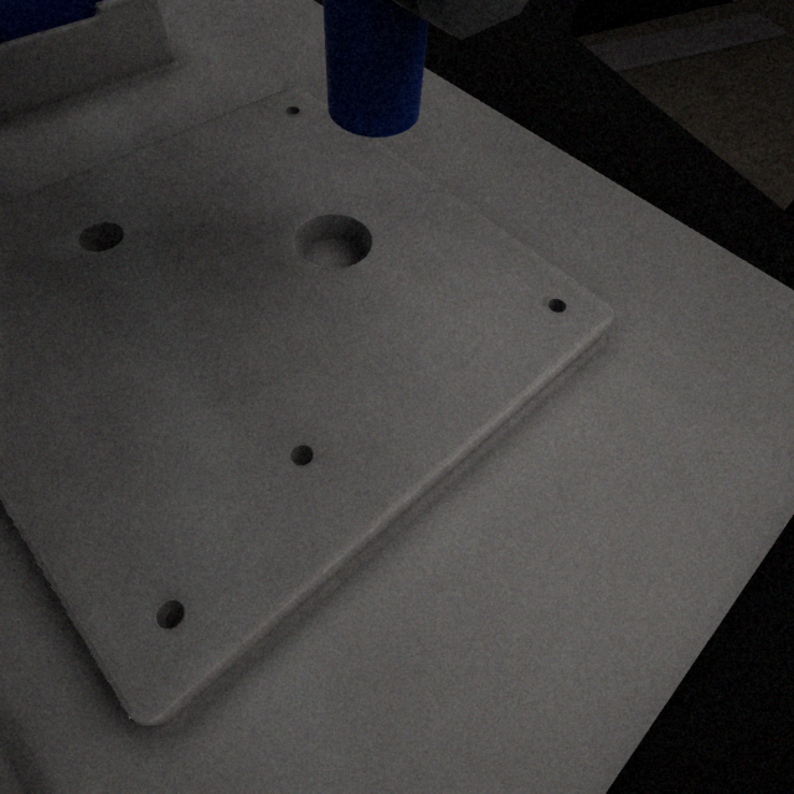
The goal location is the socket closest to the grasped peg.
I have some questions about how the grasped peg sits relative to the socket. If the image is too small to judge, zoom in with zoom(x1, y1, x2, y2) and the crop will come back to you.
zoom(190, 0, 620, 430)
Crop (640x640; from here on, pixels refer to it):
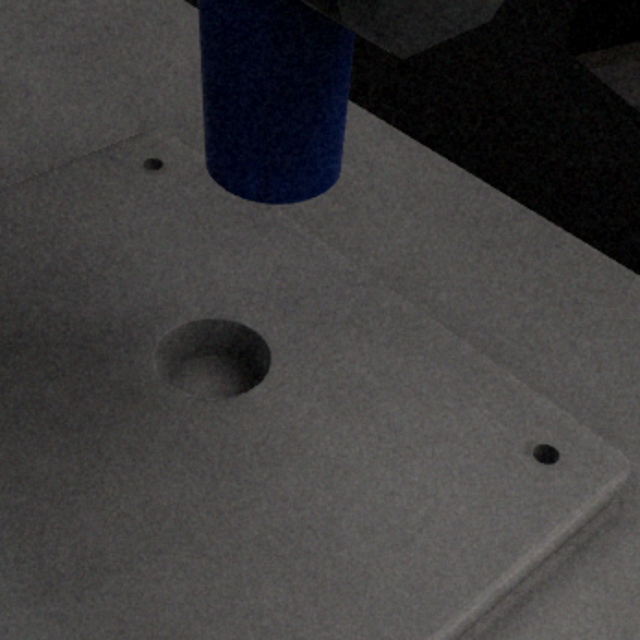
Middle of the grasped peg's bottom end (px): (273, 166)
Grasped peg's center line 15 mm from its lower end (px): (277, 24)
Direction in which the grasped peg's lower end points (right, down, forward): [-0.06, 0.52, 0.85]
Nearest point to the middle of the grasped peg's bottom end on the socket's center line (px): (201, 164)
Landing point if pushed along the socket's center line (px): (269, 357)
